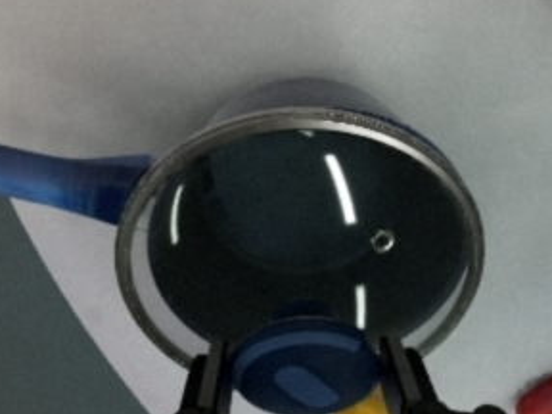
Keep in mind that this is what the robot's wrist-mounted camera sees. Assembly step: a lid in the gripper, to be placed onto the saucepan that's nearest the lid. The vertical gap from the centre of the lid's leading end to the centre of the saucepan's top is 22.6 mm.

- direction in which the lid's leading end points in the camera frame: [-0.08, -0.50, 0.86]
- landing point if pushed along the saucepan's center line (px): (297, 255)
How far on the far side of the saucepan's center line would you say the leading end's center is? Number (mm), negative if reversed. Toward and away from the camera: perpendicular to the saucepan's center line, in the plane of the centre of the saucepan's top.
-9.2
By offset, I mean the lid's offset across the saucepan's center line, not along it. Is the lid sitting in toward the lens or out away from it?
in
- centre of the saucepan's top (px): (314, 267)
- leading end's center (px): (300, 286)
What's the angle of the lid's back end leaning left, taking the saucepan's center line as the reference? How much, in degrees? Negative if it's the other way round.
1
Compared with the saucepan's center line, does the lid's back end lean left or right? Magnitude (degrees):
left, 1°
